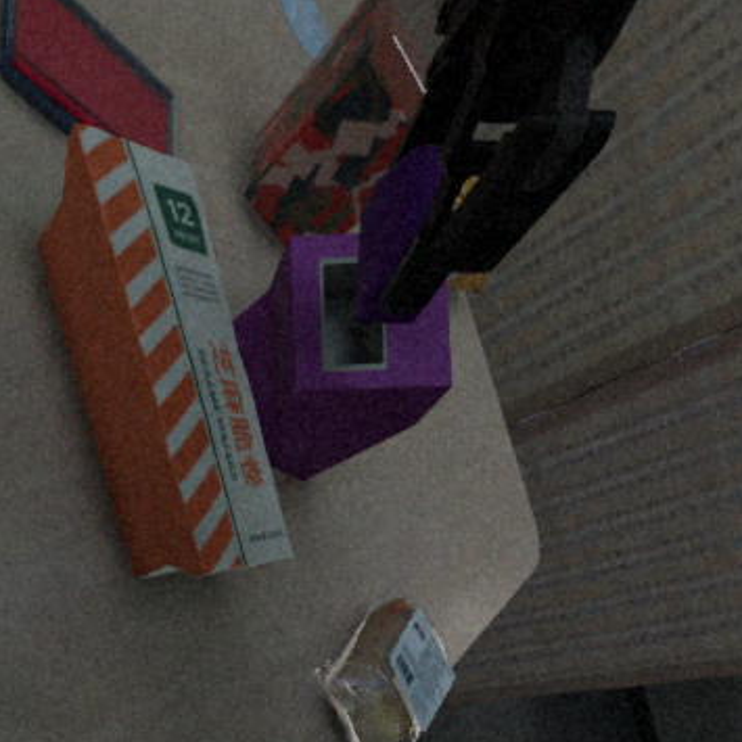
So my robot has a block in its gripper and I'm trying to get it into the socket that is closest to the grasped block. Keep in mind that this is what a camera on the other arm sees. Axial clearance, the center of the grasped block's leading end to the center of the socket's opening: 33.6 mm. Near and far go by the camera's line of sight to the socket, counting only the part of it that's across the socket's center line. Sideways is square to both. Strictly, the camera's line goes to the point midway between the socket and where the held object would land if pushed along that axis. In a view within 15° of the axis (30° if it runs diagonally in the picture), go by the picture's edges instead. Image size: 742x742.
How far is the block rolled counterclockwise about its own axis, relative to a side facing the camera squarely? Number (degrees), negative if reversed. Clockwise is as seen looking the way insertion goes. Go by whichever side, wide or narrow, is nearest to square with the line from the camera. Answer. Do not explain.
+24

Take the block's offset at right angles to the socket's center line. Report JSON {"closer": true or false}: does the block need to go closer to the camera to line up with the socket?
{"closer": false}

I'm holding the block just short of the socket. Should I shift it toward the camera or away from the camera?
I should shift it away from the camera.

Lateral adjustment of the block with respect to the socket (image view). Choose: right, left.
Left

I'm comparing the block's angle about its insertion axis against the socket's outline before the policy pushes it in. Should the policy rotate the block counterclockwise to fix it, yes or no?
Yes.

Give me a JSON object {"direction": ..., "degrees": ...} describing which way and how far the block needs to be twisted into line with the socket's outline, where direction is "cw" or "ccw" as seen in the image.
{"direction": "ccw", "degrees": 5}
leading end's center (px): (386, 270)
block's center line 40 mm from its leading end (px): (429, 193)
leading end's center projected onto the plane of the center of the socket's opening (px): (356, 320)
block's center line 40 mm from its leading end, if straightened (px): (432, 194)
